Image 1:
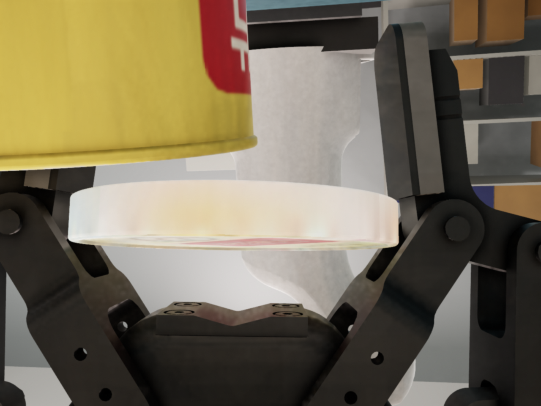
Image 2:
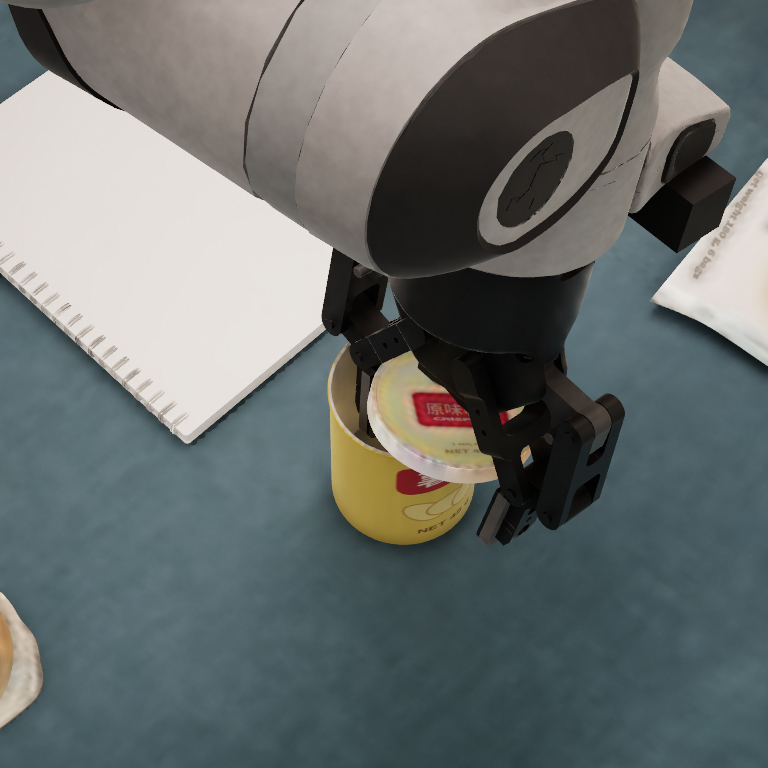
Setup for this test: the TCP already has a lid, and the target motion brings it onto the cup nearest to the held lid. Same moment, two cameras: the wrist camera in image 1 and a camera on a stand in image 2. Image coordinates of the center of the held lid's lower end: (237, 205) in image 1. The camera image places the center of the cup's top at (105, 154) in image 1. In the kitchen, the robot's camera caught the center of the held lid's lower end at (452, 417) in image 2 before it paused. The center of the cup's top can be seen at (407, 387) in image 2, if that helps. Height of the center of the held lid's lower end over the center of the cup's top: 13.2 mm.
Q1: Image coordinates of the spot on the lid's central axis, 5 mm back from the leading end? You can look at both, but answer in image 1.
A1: (236, 227)
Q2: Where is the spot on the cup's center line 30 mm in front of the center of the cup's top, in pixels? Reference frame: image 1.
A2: (118, 285)
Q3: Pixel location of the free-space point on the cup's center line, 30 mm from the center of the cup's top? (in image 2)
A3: (409, 350)
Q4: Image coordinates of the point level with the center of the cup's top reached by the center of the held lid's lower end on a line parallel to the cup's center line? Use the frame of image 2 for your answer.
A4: (450, 433)
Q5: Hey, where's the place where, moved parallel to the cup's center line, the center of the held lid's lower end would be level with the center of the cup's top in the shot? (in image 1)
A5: (233, 147)
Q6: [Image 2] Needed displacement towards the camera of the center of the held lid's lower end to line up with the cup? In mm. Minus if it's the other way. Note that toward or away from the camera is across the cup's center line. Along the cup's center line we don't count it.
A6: -20.4
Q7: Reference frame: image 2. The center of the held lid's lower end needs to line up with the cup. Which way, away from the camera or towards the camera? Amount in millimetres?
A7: away, 20.4 mm
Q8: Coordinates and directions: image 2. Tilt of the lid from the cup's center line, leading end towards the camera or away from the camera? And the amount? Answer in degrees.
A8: towards, 15 degrees
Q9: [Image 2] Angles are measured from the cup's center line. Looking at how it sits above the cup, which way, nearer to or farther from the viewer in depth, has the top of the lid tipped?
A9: Away from the viewer
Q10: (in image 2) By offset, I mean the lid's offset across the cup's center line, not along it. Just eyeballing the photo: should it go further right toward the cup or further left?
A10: It should go further left.
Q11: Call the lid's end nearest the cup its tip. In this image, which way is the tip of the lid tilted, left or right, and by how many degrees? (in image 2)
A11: Left, 9 degrees
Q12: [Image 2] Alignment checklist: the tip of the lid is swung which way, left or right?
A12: left
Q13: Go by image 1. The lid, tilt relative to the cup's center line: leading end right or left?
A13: right
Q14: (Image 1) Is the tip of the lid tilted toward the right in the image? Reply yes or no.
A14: yes
